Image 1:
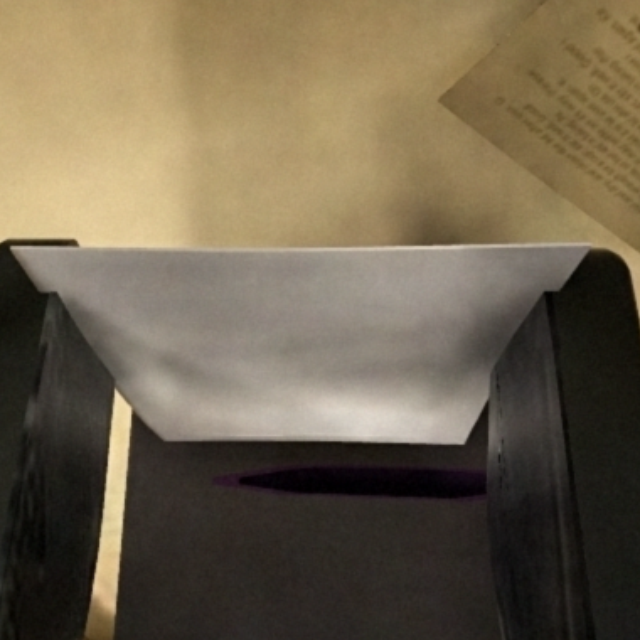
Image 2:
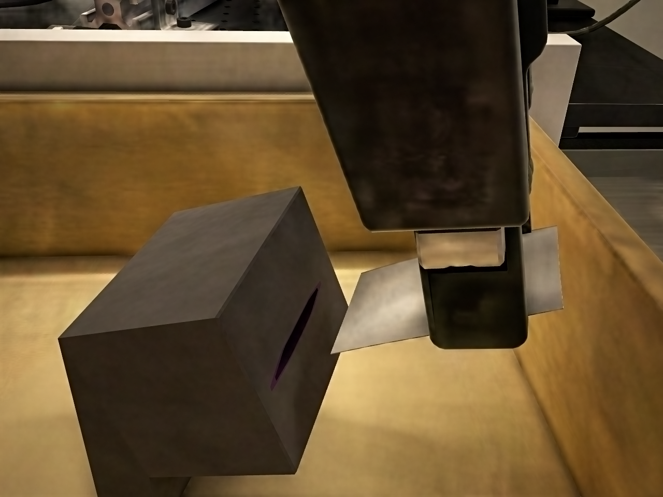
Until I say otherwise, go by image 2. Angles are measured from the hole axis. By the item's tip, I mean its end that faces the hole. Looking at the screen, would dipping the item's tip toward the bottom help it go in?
No
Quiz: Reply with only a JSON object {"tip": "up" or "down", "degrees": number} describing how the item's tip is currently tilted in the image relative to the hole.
{"tip": "down", "degrees": 5.7}
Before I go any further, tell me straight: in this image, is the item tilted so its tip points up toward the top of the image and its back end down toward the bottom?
No
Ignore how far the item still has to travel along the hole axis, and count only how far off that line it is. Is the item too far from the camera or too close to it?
Too far from the camera, by 8.9 mm.
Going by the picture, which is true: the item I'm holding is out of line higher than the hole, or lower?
higher
